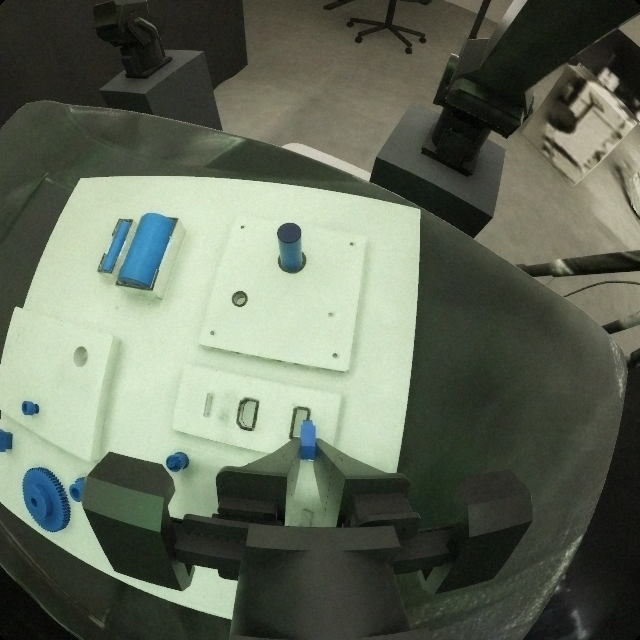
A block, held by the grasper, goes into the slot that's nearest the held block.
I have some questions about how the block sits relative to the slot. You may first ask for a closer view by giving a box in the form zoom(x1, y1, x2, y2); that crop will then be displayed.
zoom(250, 360, 350, 460)
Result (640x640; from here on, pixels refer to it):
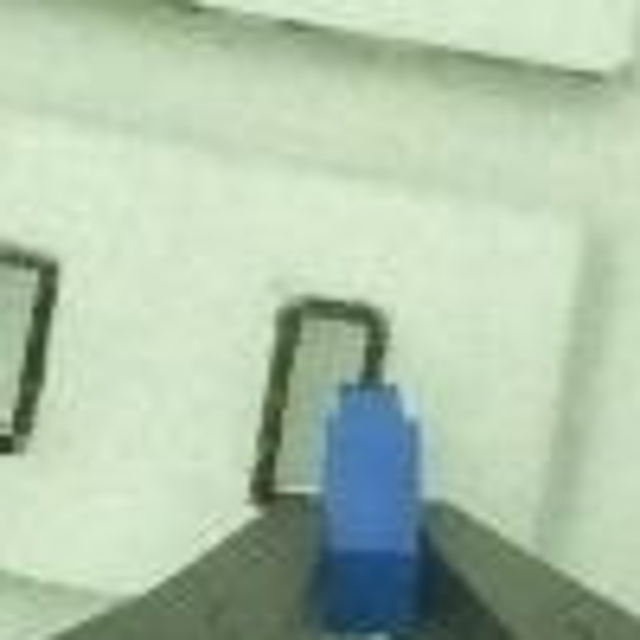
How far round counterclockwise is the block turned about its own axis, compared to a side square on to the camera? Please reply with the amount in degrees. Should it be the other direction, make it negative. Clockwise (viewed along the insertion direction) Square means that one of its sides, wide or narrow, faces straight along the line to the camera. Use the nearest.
-7
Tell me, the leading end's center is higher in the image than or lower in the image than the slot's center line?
lower
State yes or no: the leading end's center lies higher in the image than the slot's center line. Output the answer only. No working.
no
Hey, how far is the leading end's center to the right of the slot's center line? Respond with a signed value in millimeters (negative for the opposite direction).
4
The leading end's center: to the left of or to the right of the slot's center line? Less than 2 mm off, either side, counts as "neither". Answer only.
right
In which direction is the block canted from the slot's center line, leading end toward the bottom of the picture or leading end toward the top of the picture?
up
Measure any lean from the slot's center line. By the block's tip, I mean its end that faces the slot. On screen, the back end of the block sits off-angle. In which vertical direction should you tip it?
Up
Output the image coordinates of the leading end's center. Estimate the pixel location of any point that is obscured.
[362, 461]
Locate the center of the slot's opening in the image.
[320, 408]
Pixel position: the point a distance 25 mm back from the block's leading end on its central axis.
[369, 586]
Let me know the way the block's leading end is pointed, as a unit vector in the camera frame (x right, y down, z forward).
[-0.07, -0.13, 0.99]
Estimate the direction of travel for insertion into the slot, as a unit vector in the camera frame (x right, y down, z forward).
[-0.05, 0.27, 0.96]
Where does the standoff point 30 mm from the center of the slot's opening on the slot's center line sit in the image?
[315, 429]
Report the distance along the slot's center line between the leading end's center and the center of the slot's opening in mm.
Can't tell exactly when looking along the axis: roughly 0 to 15 mm. A side view would settle it.
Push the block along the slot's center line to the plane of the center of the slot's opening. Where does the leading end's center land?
[362, 458]
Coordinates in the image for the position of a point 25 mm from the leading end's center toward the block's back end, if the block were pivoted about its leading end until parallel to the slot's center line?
[364, 486]
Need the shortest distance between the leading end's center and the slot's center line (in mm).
7 mm
